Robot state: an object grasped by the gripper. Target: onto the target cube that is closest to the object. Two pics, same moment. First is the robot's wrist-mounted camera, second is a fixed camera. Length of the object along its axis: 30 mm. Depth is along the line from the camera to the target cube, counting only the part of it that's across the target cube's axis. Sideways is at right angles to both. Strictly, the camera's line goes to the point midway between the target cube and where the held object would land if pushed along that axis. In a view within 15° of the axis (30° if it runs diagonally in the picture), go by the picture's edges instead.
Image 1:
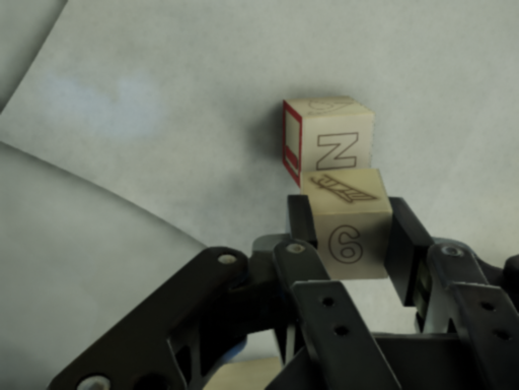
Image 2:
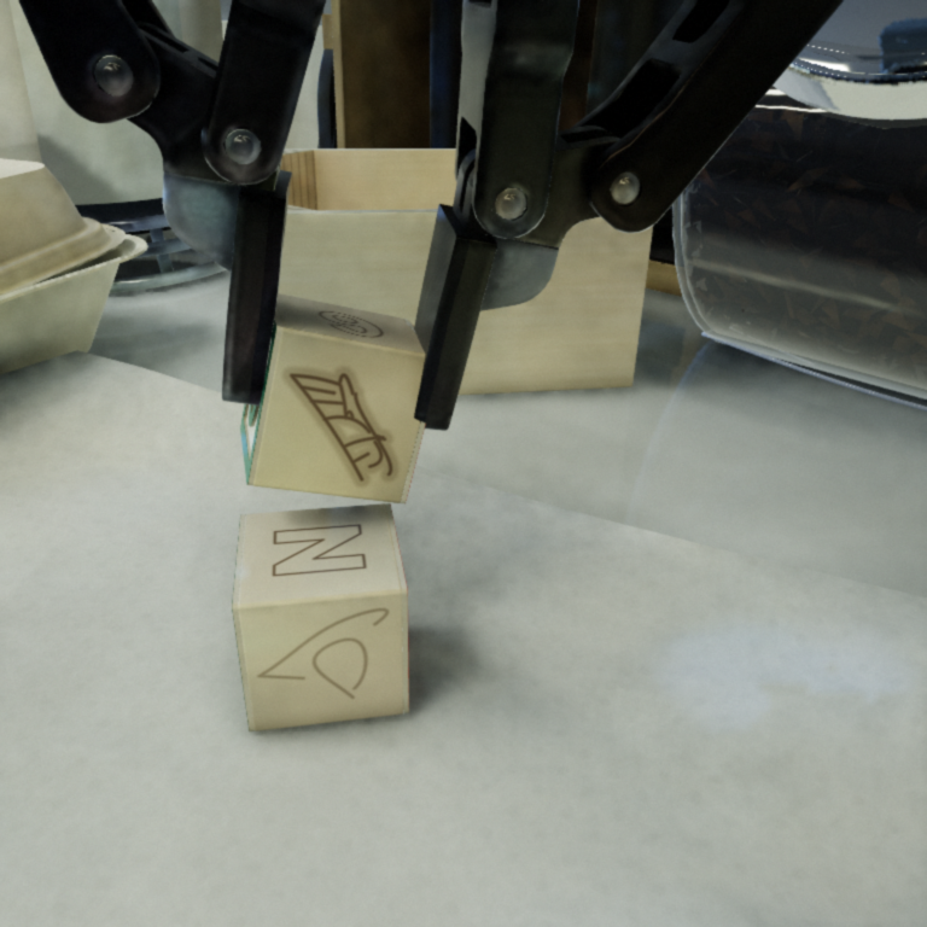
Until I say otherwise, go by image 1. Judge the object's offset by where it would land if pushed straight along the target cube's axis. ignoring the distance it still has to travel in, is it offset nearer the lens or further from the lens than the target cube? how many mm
further from the lens, 13.3 mm

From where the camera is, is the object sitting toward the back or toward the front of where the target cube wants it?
back

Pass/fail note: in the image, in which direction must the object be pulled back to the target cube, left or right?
Right

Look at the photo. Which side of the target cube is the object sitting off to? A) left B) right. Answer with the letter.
A

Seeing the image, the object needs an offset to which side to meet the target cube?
The right

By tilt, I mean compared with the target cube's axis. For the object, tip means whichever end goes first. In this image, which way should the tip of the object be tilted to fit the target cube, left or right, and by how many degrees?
Left, 15 degrees

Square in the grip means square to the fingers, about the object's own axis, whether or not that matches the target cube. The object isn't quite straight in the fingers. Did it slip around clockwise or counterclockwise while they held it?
It slipped around counterclockwise, 7 degrees.

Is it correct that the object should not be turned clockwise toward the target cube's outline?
No

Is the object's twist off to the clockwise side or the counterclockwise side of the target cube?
counterclockwise

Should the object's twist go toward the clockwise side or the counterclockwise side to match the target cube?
clockwise
